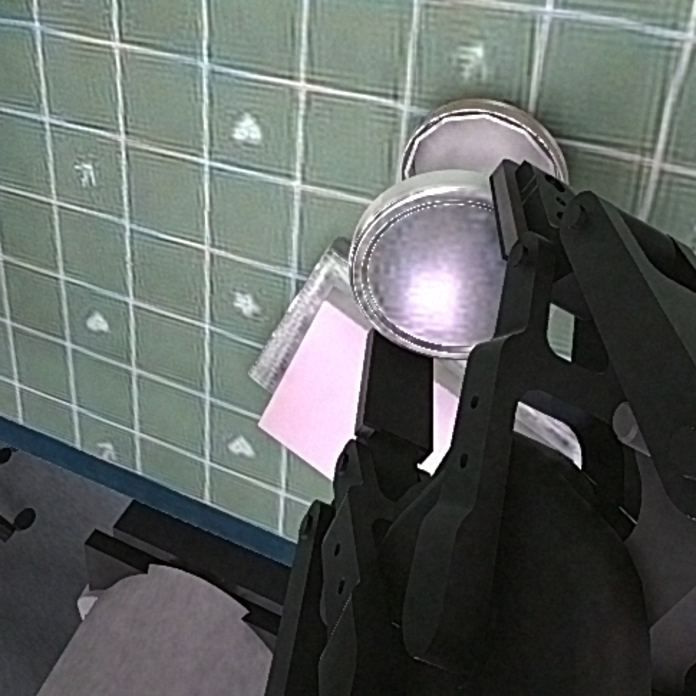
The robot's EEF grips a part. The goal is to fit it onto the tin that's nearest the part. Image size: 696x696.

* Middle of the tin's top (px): (478, 187)
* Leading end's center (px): (455, 259)
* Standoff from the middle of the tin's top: 39.5 mm
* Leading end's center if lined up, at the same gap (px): (456, 248)
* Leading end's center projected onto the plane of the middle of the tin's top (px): (477, 196)
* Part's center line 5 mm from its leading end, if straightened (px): (451, 269)
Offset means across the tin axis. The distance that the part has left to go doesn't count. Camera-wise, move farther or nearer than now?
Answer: Nearer
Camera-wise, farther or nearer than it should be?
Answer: Farther
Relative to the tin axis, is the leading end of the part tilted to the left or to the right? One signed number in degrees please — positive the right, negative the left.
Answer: -14
